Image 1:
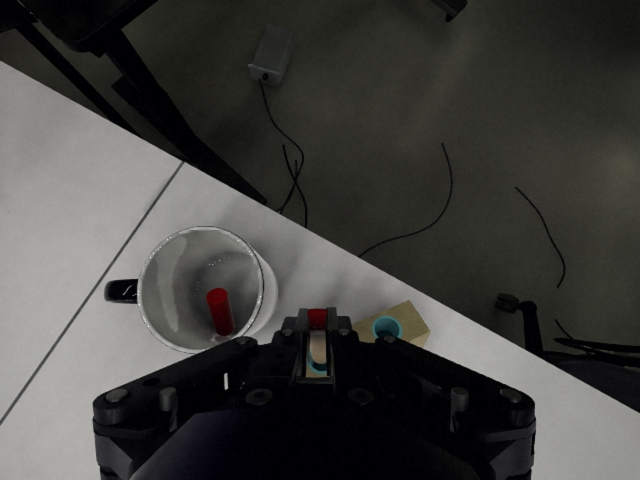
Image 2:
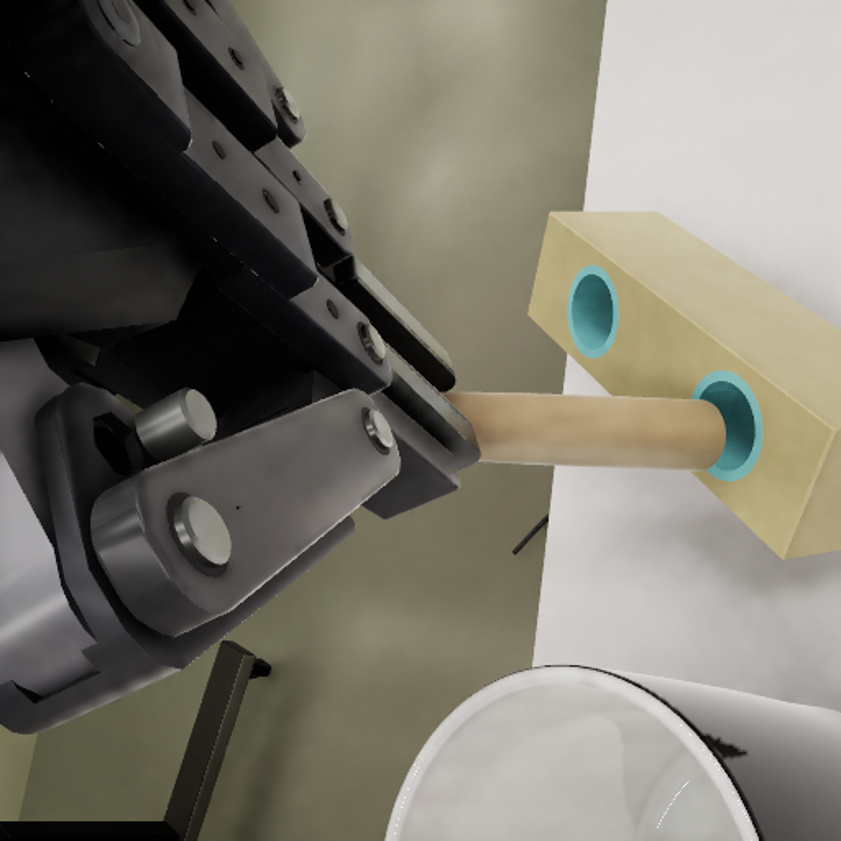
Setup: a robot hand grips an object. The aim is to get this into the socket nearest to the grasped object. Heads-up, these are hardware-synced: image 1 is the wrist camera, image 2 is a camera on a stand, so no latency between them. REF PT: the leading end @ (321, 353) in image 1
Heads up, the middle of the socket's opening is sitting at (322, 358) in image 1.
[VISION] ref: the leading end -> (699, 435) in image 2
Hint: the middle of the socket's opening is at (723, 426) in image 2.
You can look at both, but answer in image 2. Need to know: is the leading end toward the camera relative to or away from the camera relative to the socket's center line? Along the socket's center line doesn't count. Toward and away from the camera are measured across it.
Away

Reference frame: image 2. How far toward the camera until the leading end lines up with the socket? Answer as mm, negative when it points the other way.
1.2

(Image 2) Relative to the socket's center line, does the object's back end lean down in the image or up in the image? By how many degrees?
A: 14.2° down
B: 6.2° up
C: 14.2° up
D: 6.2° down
B

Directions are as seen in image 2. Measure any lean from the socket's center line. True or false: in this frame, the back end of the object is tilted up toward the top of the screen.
True

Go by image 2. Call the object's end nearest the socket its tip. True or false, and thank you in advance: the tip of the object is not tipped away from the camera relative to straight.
False

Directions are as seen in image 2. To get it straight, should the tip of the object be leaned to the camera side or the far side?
Lean it 6.7° to the camera side.
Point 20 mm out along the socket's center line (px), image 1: (320, 347)
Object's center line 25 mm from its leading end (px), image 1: (320, 345)
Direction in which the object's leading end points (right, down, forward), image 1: [0.03, 0.51, 0.86]
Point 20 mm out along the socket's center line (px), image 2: (643, 434)
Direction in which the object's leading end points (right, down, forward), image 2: [0.87, 0.04, 0.49]
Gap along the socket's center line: 5.6 mm
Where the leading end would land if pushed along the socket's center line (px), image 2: (720, 433)
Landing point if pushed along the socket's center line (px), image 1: (321, 355)
